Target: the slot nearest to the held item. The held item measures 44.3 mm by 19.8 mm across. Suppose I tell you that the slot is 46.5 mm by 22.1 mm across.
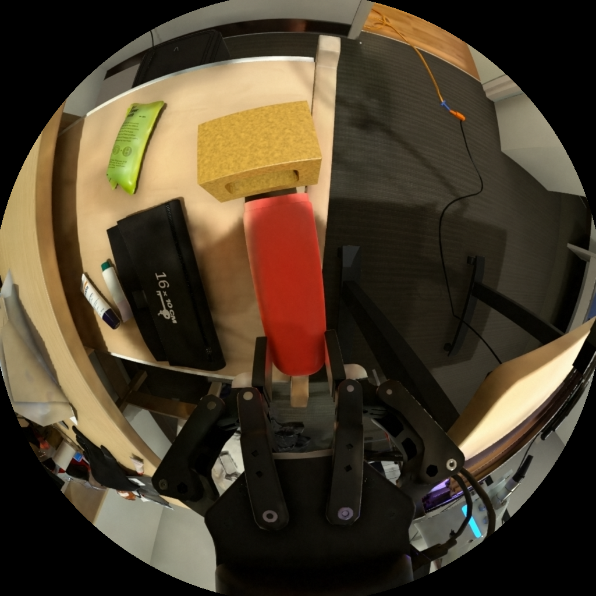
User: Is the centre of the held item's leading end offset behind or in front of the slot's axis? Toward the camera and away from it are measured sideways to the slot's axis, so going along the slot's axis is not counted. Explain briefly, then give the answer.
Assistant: Leading end at (276, 201), slot at (262, 182)
Gap along the axis ≈ 11.8 mm
Pushed straight in, it lands at (273, 185)
Its miss has a component of 4.8 px away from the viewer
Scale that way ≈ 0.63 px/mm
Offset = 4.8 / 0.63 = 7.6 mm
Answer: behind

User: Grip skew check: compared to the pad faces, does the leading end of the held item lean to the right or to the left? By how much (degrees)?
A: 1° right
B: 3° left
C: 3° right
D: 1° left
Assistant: B

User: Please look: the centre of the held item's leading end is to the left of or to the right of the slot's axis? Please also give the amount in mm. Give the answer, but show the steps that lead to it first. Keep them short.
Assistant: Leading end at (276, 201), slot at (262, 182)
Gap along the axis ≈ 11.8 mm
Pushed straight in, it lands at (273, 185)
Its miss has a component of 10.9 px to the right
Scale that way ≈ 1.56 px/mm
Offset = 10.9 / 1.56 = 7.0 mm
Answer: right, 7.0 mm

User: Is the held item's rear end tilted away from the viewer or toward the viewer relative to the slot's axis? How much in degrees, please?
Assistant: 0°

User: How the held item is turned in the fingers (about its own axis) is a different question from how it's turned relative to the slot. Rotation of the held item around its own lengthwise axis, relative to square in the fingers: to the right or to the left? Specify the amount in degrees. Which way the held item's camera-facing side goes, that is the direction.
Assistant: left, 1°

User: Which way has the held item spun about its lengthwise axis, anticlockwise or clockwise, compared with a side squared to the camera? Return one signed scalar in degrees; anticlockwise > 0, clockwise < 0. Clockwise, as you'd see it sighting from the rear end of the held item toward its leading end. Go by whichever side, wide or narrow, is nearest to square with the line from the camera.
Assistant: 4

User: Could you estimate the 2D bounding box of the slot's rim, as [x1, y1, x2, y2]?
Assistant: [225, 169, 299, 194]

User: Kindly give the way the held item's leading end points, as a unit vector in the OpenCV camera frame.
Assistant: [-0.15, -0.98, -0.11]

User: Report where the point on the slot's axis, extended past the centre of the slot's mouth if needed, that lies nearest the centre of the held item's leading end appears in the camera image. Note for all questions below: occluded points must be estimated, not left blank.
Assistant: (264, 198)
